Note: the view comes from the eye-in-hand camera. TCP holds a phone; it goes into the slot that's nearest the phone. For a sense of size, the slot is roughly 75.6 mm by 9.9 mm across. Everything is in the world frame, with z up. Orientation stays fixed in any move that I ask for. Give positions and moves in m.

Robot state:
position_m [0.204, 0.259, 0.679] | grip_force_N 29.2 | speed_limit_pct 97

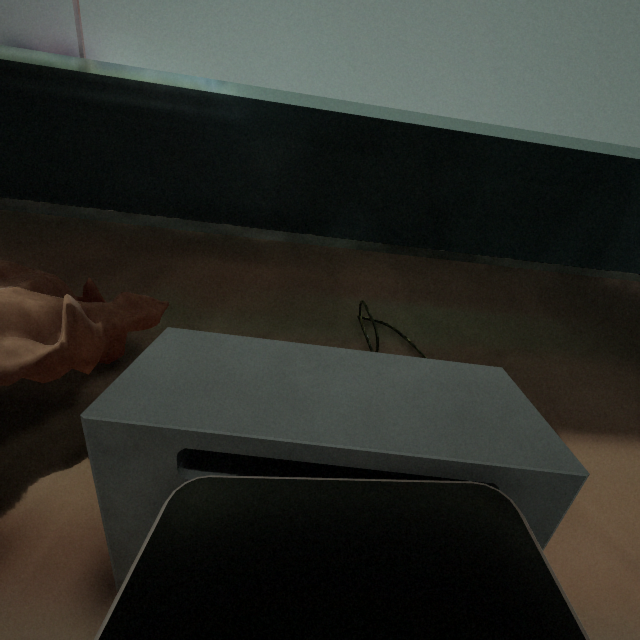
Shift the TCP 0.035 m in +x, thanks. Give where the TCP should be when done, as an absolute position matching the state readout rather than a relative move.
[0.239, 0.259, 0.679]
